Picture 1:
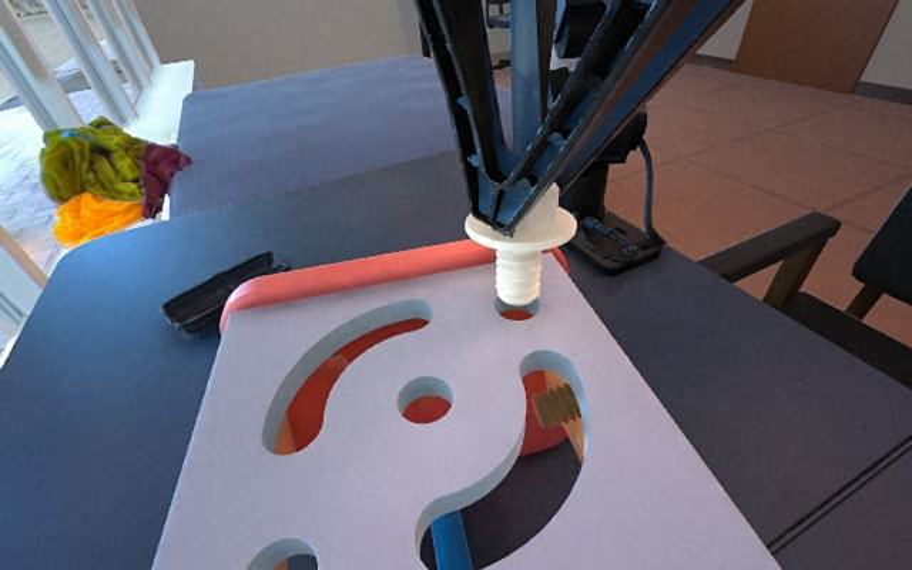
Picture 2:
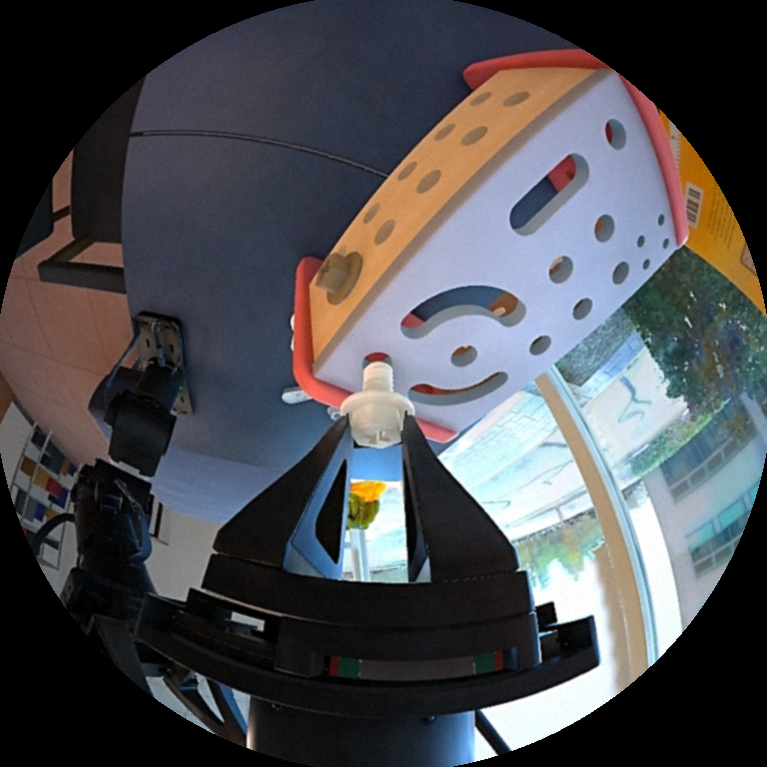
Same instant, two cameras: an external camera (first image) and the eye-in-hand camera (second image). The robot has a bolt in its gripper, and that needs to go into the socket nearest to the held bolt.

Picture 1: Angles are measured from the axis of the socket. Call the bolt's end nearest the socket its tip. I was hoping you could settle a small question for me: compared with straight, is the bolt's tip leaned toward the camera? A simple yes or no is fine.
Yes
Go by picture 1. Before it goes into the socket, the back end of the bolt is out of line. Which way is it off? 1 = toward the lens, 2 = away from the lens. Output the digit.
2
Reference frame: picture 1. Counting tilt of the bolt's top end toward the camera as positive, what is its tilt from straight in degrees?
-8°
